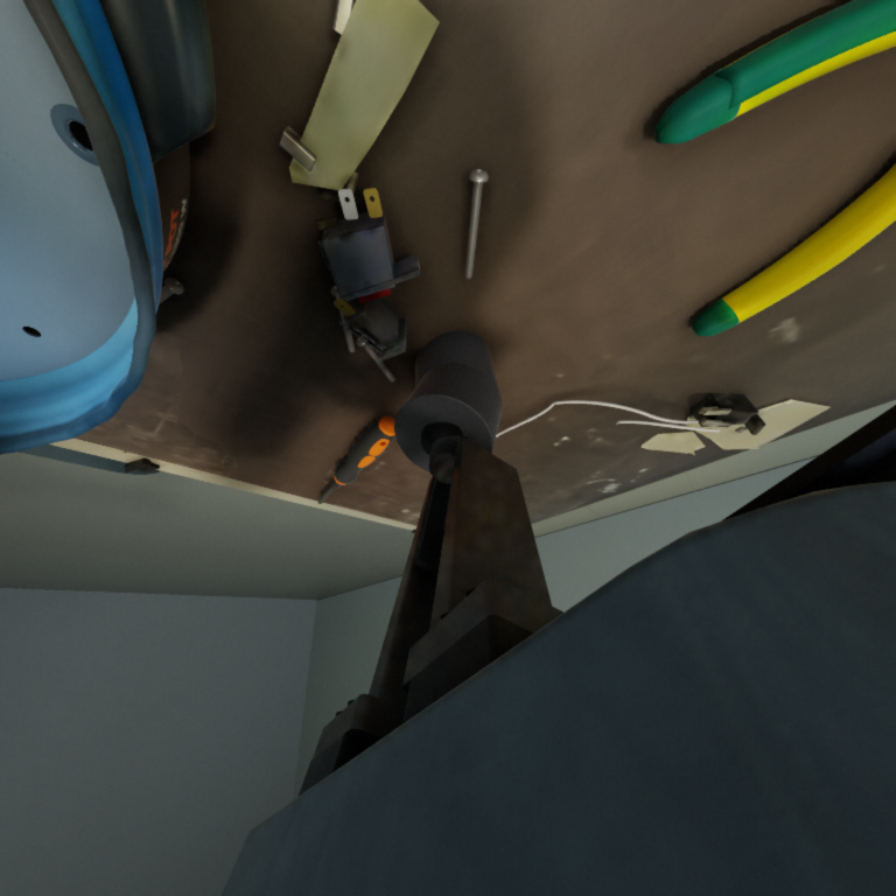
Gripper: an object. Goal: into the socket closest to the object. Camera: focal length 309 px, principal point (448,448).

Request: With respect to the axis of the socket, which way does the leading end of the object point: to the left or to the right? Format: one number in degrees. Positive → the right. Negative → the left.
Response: -0.6

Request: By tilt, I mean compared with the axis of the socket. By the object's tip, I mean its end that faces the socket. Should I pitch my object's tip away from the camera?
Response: No.

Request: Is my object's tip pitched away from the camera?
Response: Yes.
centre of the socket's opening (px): (441,440)
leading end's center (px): (451,455)
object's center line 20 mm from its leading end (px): (443,475)
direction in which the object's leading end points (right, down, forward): [0.16, -0.40, 0.90]
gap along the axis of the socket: 8.0 mm
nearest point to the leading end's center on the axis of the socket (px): (436,450)
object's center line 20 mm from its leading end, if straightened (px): (439,484)
